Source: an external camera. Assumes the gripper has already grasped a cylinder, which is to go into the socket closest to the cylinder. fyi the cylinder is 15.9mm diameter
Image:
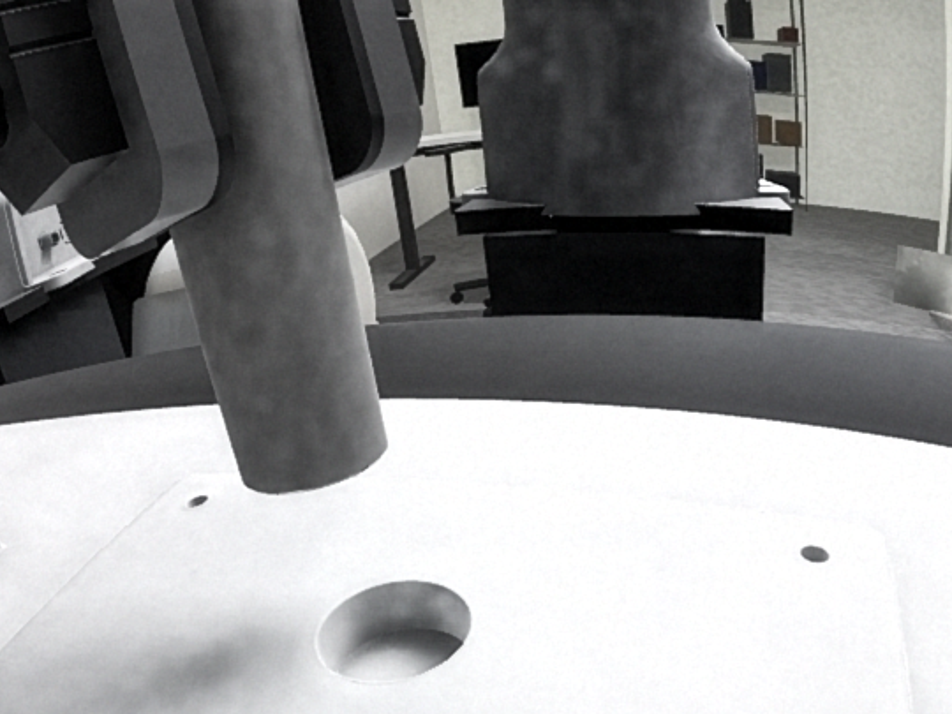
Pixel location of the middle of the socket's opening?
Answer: [392, 626]
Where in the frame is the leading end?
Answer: [315, 462]
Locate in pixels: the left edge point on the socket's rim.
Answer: [316, 646]
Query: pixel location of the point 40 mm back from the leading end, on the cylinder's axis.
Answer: [225, 88]
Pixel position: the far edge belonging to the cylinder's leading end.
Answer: [311, 439]
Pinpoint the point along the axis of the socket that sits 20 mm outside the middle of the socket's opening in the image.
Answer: [355, 465]
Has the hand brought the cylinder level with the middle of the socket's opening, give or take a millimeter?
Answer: No
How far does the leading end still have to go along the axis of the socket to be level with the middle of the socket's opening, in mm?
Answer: 17.5 mm
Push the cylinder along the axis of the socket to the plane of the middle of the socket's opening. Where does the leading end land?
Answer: [349, 593]
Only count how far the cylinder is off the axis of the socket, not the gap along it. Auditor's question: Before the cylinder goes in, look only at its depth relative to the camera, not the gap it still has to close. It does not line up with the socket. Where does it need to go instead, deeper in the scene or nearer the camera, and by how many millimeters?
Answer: Nearer the camera, 8.3 mm
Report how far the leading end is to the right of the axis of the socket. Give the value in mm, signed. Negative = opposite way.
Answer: -3.8
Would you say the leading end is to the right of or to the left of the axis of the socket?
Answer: Left
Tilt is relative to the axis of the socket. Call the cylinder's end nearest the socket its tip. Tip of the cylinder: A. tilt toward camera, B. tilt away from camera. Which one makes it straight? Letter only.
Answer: B
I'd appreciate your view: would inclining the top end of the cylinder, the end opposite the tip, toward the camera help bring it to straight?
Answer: Yes
